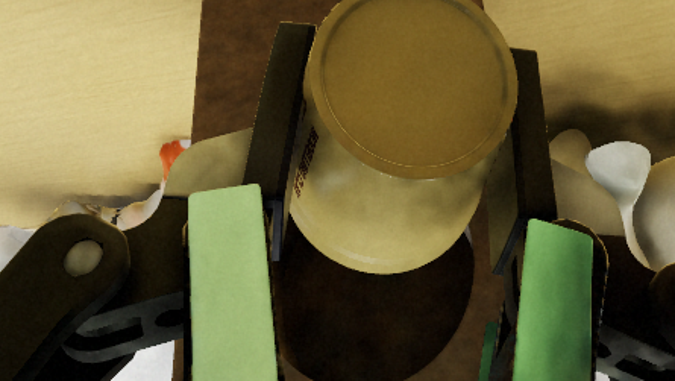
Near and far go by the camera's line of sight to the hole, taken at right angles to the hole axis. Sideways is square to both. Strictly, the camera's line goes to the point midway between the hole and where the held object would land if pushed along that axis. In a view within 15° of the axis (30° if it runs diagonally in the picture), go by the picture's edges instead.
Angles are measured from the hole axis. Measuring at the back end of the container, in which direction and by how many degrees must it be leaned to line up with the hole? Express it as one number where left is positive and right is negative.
+12°

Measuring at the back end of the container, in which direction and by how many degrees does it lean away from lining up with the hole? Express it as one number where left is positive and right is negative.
-12°

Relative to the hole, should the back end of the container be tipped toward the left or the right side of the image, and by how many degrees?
Toward the left side, 12 degrees

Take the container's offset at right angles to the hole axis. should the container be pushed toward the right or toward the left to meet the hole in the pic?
toward the left

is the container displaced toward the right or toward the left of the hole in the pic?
toward the right

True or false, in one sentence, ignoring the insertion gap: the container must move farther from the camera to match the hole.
False, it must not move farther from the camera.

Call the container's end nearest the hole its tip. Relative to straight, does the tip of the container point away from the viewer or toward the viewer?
away

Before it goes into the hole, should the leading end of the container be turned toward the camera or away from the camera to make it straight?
toward
